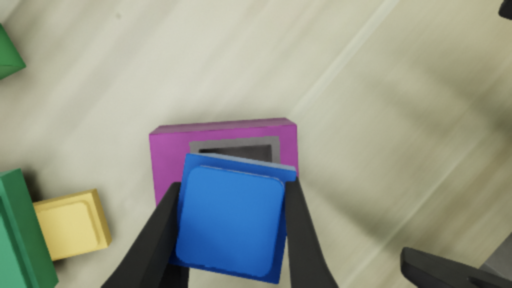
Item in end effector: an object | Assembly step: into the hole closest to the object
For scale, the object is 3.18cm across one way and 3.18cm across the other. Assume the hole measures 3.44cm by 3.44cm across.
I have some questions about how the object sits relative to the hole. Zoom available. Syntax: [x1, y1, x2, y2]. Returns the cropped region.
[140, 78, 350, 288]
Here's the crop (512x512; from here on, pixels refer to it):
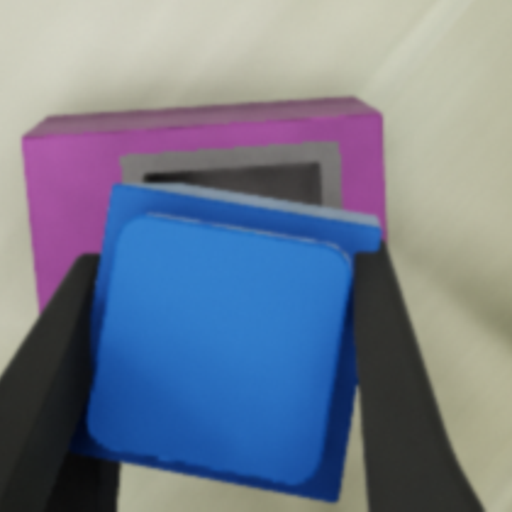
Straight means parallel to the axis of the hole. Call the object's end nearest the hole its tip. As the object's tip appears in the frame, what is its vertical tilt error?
Tip tilted down
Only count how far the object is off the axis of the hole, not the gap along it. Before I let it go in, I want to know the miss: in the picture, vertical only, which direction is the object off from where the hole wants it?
Up
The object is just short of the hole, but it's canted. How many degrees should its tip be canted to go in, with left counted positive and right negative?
+10°
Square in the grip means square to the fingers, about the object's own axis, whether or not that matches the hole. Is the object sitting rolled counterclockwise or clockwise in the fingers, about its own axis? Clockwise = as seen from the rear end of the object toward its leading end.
Clockwise
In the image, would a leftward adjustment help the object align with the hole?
Yes
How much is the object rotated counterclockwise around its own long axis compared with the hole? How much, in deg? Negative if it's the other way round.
-12
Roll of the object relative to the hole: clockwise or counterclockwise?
Clockwise
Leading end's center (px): (260, 300)
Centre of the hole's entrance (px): (237, 254)
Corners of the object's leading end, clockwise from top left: (176, 182), (378, 216), (345, 421), (143, 384)
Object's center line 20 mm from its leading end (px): (243, 319)
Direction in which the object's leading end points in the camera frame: [0.09, 0.02, 1.00]
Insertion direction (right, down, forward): [-0.09, -0.16, 0.98]
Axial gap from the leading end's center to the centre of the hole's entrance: 40 mm
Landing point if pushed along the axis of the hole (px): (246, 238)
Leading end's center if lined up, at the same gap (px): (249, 321)
